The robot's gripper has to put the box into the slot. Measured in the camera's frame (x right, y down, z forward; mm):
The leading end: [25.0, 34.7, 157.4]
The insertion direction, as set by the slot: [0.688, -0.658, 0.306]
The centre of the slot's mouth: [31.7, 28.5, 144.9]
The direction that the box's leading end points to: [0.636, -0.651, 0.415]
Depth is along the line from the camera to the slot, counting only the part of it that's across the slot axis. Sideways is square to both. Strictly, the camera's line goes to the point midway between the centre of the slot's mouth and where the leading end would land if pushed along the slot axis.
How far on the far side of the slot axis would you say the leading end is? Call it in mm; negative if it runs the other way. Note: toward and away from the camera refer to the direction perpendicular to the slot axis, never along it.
14.1
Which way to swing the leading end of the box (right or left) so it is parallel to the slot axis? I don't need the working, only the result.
Right
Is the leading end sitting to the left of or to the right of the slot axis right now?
Left
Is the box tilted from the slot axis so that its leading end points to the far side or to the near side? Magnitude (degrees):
6° to the far side
